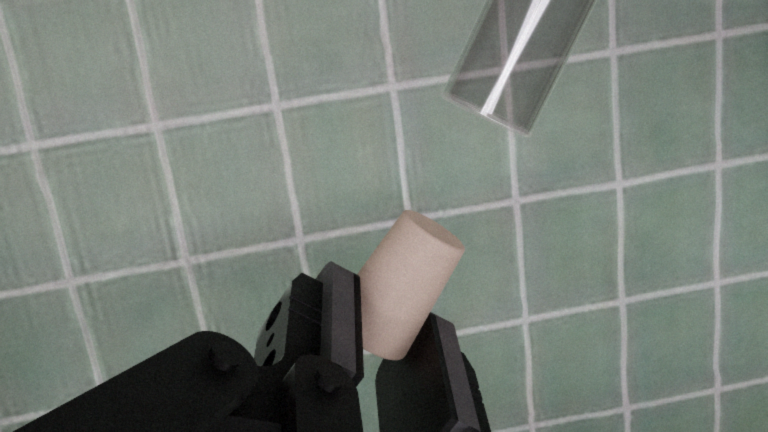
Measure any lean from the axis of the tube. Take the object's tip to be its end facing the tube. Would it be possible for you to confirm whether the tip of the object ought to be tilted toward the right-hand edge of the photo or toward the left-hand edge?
It ought to be tilted toward the left-hand edge.
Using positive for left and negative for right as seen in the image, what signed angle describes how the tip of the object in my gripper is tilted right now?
-7°
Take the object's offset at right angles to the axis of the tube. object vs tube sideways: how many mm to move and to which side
0.8 mm, left
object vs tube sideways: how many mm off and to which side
0.8 mm, right
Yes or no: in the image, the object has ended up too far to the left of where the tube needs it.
No
